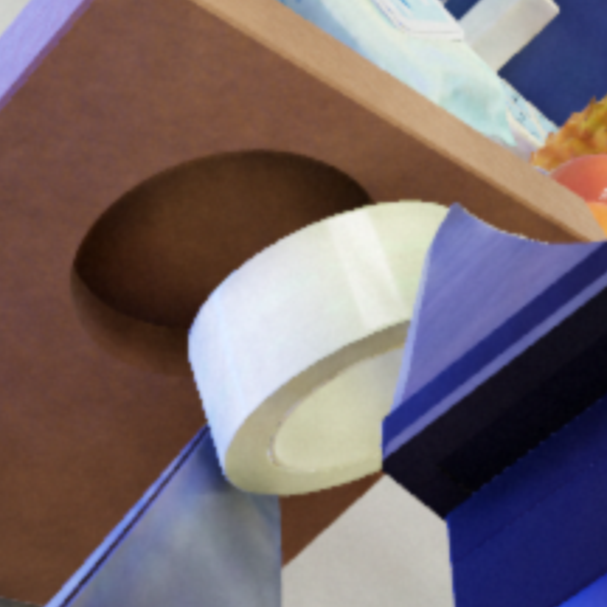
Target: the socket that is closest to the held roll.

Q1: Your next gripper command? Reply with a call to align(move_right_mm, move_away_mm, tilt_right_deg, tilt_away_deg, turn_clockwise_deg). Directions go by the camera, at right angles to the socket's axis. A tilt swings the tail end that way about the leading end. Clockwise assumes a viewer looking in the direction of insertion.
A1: align(-14.1, 0.9, -7, -13, 0)
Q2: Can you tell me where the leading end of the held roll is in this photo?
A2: (337, 298)
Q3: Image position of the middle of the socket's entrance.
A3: (233, 271)
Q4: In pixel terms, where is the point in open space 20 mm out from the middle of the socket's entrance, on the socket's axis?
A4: (255, 371)
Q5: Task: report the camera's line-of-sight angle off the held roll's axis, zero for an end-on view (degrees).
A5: 62
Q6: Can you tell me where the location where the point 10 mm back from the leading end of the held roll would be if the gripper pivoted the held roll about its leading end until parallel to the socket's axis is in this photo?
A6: (353, 350)
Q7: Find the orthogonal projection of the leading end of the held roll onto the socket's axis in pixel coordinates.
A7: (246, 330)
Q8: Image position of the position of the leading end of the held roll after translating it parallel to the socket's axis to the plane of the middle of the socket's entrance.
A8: (319, 241)
